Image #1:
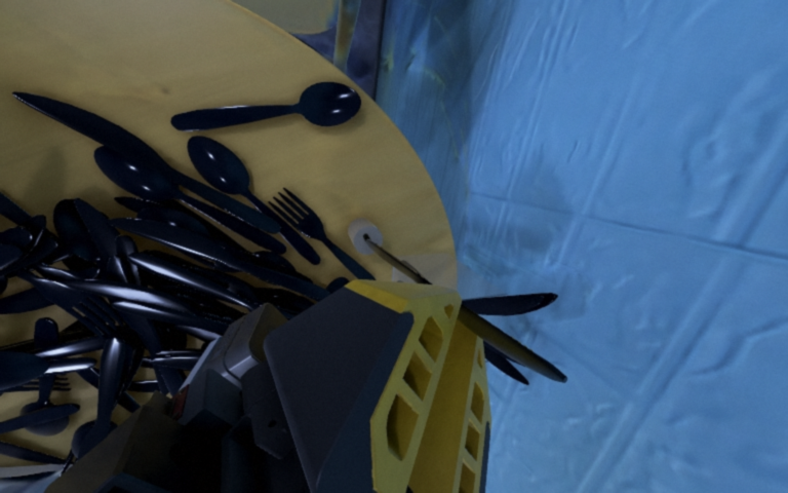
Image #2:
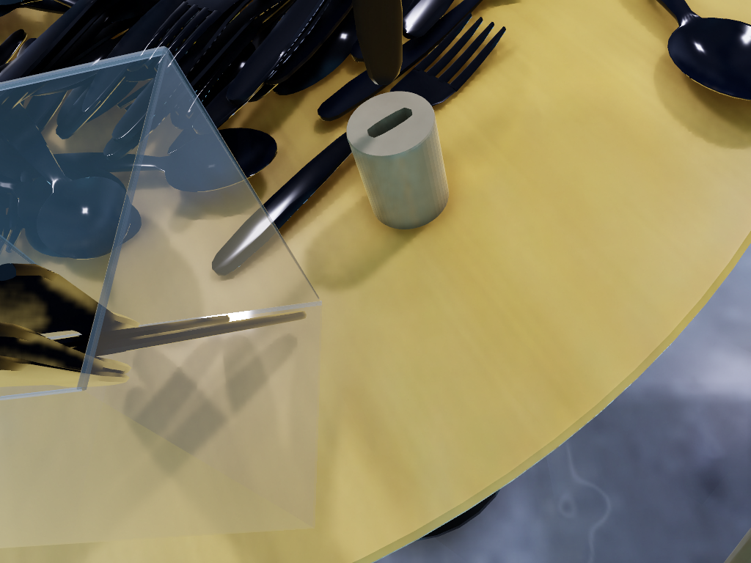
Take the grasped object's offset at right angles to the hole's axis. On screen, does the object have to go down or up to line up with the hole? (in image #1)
Down

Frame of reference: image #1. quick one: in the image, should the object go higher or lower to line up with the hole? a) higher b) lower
b

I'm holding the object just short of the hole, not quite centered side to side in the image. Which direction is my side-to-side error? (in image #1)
Leftward.

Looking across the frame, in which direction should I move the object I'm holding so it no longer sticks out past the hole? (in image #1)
To the right.

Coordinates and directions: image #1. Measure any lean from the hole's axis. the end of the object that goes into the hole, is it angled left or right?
left

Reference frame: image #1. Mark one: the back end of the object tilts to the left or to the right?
right

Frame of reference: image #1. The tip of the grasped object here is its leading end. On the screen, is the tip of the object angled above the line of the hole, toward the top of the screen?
No

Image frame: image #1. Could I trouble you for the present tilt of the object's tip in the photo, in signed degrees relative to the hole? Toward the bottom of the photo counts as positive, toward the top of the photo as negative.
+4°
